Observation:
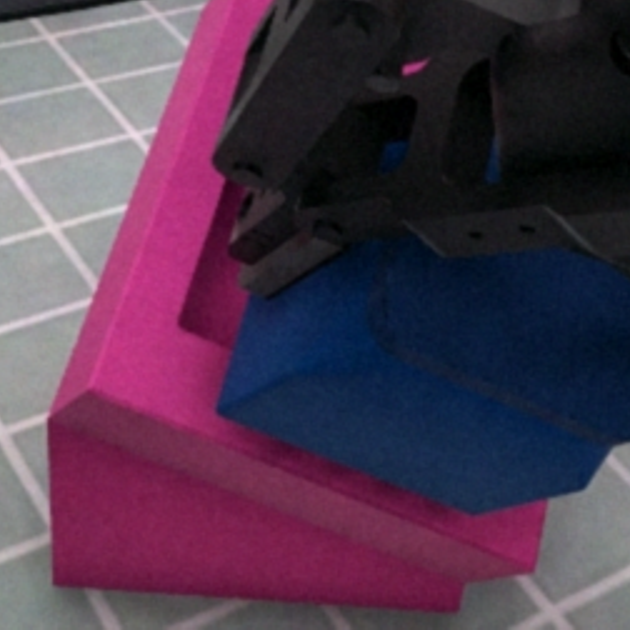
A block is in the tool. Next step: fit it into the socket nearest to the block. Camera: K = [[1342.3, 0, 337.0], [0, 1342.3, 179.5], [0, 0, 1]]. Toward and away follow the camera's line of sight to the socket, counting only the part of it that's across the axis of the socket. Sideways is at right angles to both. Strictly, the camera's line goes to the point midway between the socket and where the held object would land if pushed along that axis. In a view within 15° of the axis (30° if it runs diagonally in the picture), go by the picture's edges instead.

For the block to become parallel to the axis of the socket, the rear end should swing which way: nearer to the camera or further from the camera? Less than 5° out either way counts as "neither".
neither
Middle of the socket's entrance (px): [354, 250]
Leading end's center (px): [382, 329]
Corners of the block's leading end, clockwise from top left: [291, 146], [526, 257], [477, 518], [212, 414]
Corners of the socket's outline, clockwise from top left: [265, 64], [506, 185], [447, 443], [175, 326]
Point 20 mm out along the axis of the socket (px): [397, 222]
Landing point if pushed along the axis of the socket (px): [371, 335]
